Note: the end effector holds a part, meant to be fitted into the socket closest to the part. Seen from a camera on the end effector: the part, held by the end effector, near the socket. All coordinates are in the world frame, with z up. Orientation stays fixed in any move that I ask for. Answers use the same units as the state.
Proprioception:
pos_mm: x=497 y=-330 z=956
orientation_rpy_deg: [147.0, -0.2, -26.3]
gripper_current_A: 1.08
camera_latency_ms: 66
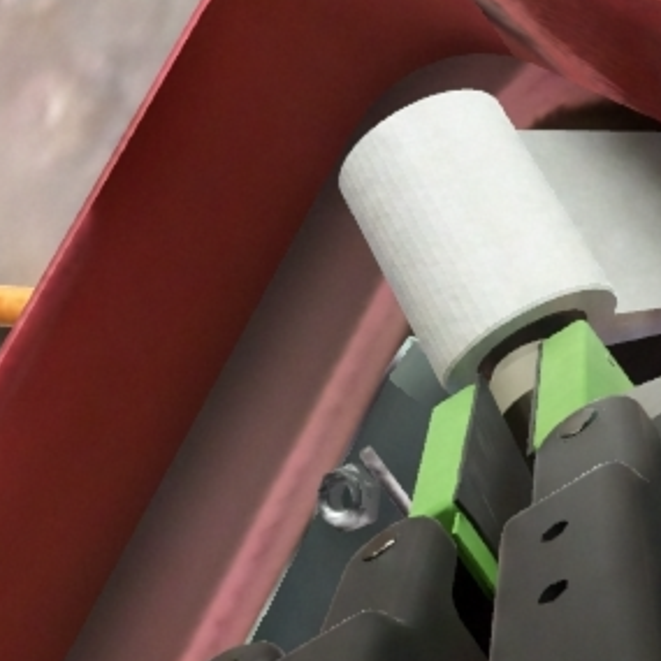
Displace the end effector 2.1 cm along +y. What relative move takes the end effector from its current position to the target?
x=0 y=21 z=0
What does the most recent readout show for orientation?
[147.0, -0.2, -26.3]
